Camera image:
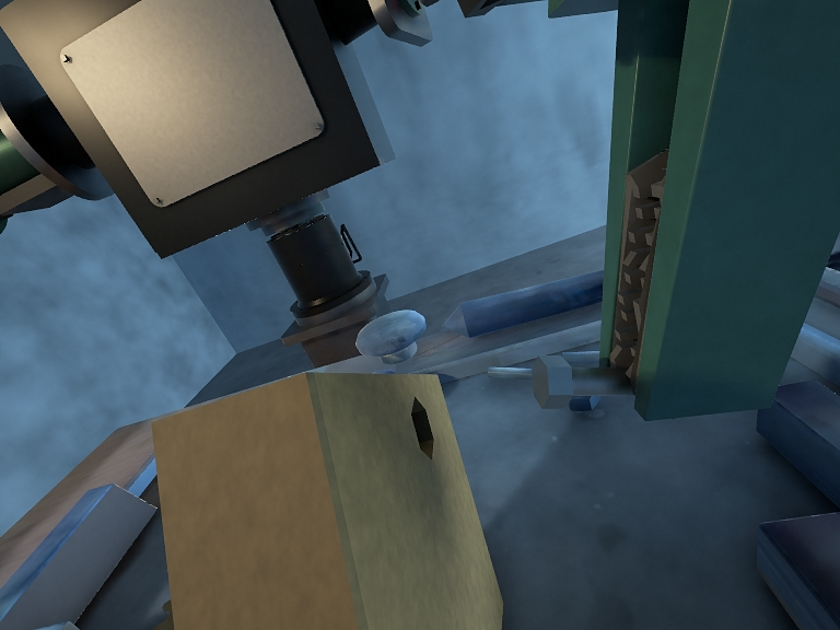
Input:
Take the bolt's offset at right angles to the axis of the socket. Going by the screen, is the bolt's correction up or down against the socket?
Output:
The correction is down on the screen.
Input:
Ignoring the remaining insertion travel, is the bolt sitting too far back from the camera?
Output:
Yes.
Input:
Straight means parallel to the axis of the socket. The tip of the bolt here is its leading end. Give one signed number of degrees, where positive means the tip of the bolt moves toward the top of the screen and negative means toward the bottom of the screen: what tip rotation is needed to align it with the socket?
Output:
-14
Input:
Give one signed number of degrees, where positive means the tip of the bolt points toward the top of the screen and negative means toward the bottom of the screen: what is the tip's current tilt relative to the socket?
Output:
14
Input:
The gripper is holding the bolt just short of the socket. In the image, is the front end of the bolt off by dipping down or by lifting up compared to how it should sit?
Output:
up
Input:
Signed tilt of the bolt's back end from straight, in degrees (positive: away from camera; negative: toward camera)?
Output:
+18°
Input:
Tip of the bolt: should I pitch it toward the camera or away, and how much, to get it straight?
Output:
Away, 18°
